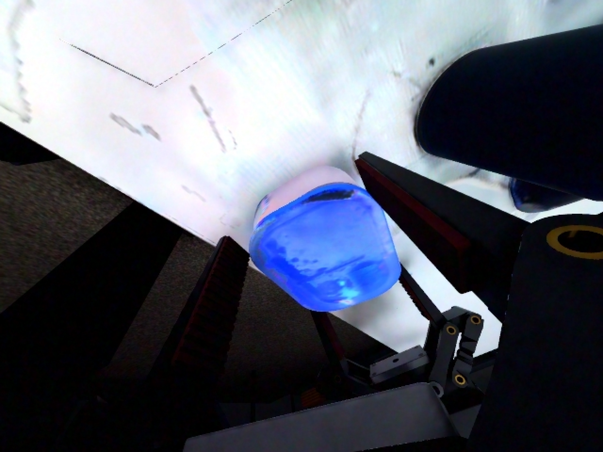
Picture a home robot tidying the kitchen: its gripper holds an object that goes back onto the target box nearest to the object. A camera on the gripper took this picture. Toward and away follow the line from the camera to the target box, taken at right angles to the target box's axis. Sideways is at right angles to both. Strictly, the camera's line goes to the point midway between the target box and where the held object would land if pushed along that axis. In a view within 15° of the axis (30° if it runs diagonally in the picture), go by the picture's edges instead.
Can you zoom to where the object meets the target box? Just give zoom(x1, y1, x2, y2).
zoom(200, 150, 470, 420)
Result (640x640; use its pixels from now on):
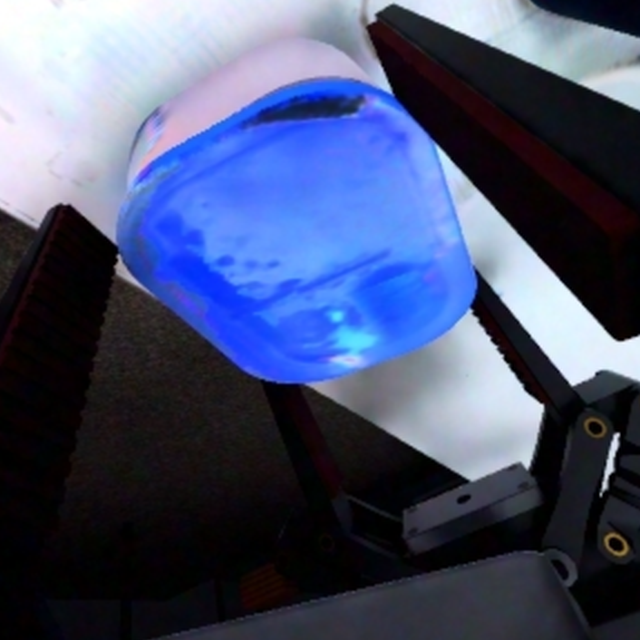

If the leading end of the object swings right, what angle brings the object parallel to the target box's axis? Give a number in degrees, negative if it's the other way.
-5

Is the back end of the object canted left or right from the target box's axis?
left

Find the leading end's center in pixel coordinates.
[313, 267]

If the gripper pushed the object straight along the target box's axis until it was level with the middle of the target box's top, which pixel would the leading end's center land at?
[308, 256]

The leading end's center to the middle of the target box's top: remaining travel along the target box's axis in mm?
5.6 mm

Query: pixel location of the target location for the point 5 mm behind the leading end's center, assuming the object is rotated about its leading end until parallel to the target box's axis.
[318, 278]

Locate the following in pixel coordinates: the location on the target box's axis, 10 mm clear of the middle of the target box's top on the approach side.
[320, 276]

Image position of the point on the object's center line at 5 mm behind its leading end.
[317, 279]

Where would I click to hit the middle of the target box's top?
[310, 255]

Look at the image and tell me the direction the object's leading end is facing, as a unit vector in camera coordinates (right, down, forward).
[-0.10, -0.61, 0.79]

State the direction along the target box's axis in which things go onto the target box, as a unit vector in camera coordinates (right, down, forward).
[-0.19, -0.58, 0.79]

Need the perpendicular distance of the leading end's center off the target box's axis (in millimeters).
0.8 mm
